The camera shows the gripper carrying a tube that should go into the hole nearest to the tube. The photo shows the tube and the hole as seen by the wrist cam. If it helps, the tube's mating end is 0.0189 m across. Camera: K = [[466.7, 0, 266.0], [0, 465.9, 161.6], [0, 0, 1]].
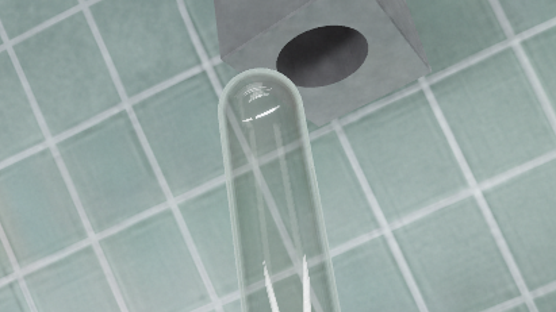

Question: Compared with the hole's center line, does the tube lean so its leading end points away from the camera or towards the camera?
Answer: towards
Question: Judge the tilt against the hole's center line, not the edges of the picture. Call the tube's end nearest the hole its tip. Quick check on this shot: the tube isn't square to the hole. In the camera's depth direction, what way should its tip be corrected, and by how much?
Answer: Away from the camera, 9°
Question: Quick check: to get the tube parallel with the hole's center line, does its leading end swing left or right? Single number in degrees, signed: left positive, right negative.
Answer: 1
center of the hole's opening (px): [322, 59]
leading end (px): [254, 74]
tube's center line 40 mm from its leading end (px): [281, 248]
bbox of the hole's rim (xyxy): [276, 25, 368, 87]
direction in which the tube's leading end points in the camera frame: [-0.14, -0.94, 0.31]
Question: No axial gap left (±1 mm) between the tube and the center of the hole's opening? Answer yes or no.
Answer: yes
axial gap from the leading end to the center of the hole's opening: 1 mm
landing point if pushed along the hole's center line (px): [254, 72]
